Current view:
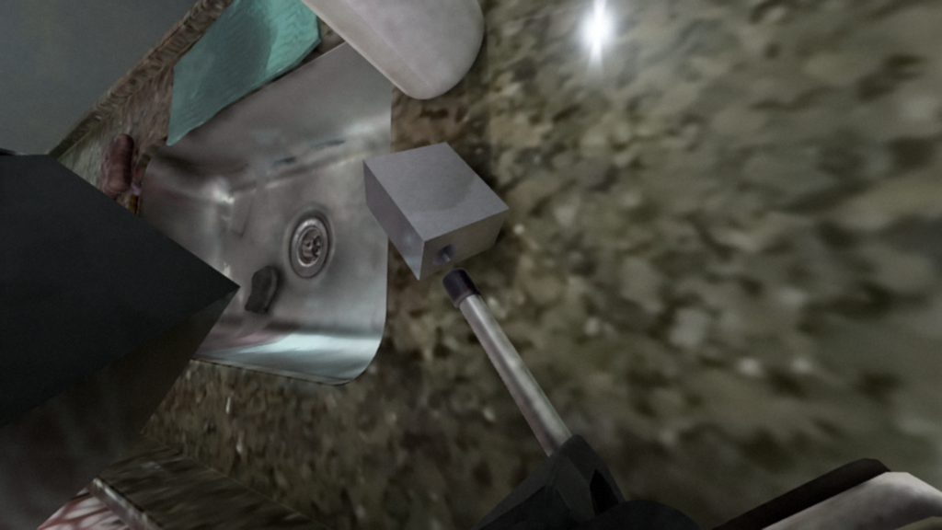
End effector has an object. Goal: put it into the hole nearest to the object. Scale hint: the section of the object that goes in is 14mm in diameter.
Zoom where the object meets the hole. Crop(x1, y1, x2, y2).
crop(390, 200, 550, 360)
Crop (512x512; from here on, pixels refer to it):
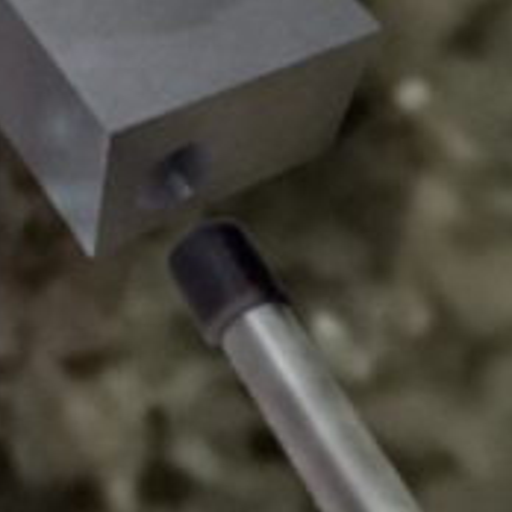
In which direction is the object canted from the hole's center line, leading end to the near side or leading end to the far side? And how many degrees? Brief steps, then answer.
If it were straight, the object would be seen about 67° from end-on
It's seen about 57° from end-on
Its rear end leans 67 - 57 = 10° to the near side, so its leading end points to the far side
Answer: far side, 10°
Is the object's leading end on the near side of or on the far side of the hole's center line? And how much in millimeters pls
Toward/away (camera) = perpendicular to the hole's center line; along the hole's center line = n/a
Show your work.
Leading end at x=204, y=246, hole at x=178, y=176
Gap along the axis ≈ 9.0 mm
Pushed straight in, it lands at x=173, y=205
Its miss has a component of 20.4 px to the far side
Scale that way ≈ 2.82 px/mm
Offset = 20.4 / 2.82 = 7.2 mm
Answer: far side, 7.2 mm
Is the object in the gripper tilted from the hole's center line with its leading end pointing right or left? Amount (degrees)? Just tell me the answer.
right, 5°
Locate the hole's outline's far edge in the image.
x=190, y=193
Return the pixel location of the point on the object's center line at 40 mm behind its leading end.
x=331, y=456
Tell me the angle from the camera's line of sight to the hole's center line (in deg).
63°
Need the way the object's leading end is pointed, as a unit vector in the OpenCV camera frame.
[-0.46, -0.69, 0.55]
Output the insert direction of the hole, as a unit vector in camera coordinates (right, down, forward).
[-0.58, -0.72, 0.39]
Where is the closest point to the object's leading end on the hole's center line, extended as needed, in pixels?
x=210, y=218
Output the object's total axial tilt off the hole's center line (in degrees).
12°
